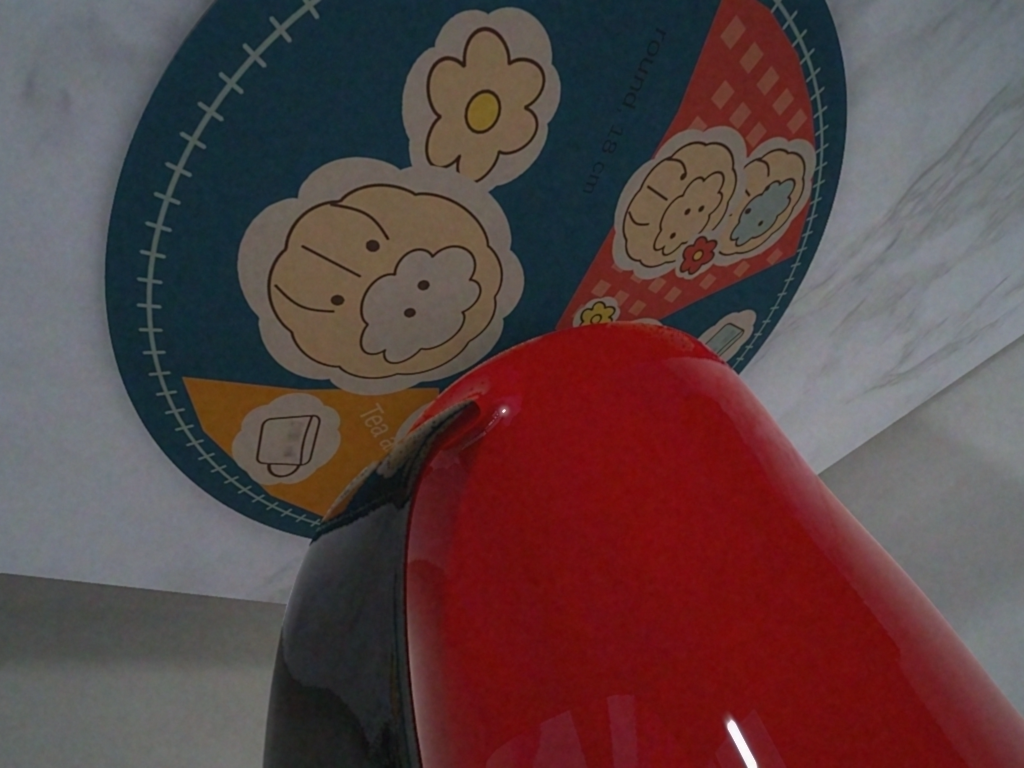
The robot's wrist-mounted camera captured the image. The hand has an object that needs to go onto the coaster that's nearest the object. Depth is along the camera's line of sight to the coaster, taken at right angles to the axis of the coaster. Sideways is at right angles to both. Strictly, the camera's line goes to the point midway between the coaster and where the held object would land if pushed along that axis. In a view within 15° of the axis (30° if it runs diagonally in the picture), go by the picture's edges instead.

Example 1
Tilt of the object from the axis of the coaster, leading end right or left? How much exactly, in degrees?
right, 5.3°

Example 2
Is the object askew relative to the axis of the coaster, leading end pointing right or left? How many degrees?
right, 5.3°

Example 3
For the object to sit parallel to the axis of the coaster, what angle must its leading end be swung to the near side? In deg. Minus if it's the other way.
-0.9

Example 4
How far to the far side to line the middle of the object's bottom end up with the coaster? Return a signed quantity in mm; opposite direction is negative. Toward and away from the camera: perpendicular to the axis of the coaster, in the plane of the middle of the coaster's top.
-7.0

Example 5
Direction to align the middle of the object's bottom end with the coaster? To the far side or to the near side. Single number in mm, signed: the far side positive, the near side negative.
-7.0

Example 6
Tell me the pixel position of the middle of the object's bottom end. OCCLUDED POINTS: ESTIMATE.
(557, 443)

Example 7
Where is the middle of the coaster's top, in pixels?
(539, 340)

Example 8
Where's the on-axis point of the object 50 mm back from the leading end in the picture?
(653, 657)

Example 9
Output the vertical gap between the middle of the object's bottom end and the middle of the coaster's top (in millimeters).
25.6 mm

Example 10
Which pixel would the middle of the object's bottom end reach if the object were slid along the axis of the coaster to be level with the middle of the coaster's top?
(517, 375)

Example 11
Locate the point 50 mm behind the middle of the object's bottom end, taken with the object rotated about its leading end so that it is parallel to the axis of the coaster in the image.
(674, 645)
